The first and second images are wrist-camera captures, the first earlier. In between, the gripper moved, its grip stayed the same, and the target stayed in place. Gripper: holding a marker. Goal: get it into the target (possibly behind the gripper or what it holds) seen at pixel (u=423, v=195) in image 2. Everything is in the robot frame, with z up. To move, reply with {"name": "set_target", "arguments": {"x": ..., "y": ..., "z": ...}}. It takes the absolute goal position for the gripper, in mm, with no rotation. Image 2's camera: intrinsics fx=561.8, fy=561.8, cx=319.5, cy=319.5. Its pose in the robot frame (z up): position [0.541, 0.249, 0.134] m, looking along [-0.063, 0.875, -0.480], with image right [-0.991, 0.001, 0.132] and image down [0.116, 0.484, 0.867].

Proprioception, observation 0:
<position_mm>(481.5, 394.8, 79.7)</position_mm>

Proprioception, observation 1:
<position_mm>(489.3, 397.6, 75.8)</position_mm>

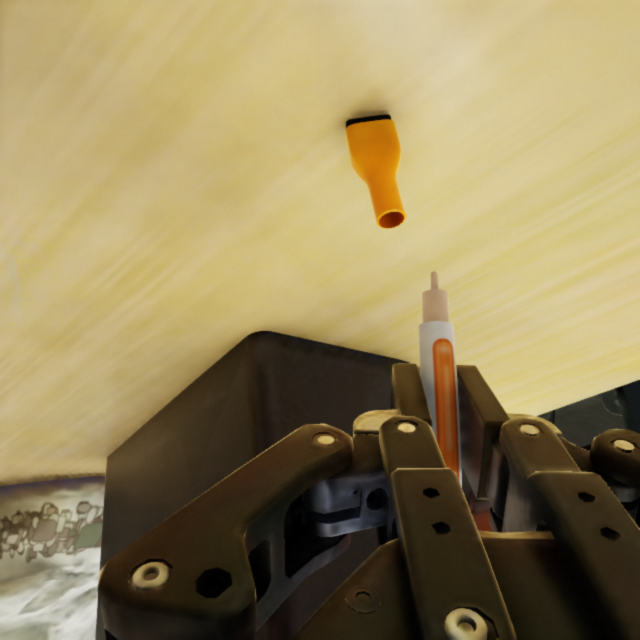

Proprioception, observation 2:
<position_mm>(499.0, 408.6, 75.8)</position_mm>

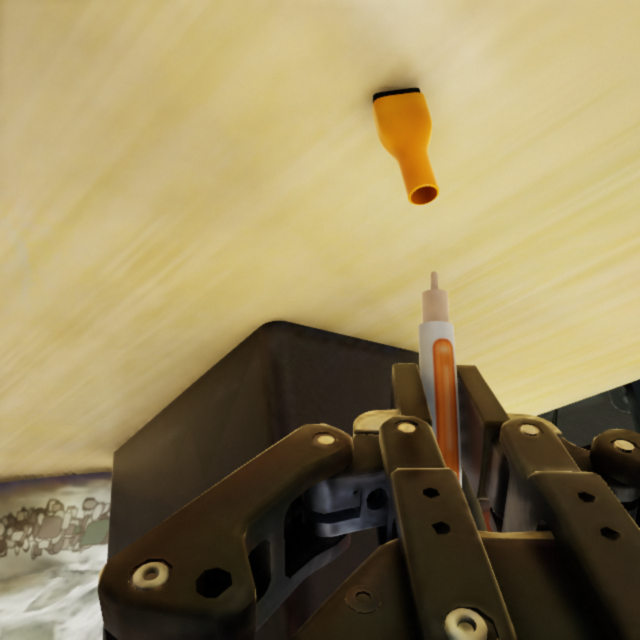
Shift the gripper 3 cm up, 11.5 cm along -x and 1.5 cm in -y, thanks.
{"name": "set_target", "arguments": {"x": 384.0, "y": 393.6, "z": 105.8}}
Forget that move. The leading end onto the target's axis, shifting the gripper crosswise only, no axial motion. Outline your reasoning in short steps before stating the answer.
Now at (499.0, 408.6, 75.8)
Move by (-3.2, -1.1, 0.0)
x: 499.0 - 3.2 = 495.8
y: 408.6 - 1.1 = 407.5
z: 75.8 + 0.0 = 75.8
Answer: {"name": "set_target", "arguments": {"x": 495.8, "y": 407.5, "z": 75.8}}
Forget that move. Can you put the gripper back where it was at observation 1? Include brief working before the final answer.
Now at (499.0, 408.6, 75.8)
Move by (-9.7, -11.0, 0.0)
x: 499.0 - 9.7 = 489.3
y: 408.6 - 11.0 = 397.6
z: 75.8 + 0.0 = 75.8
Answer: {"name": "set_target", "arguments": {"x": 489.3, "y": 397.6, "z": 75.8}}
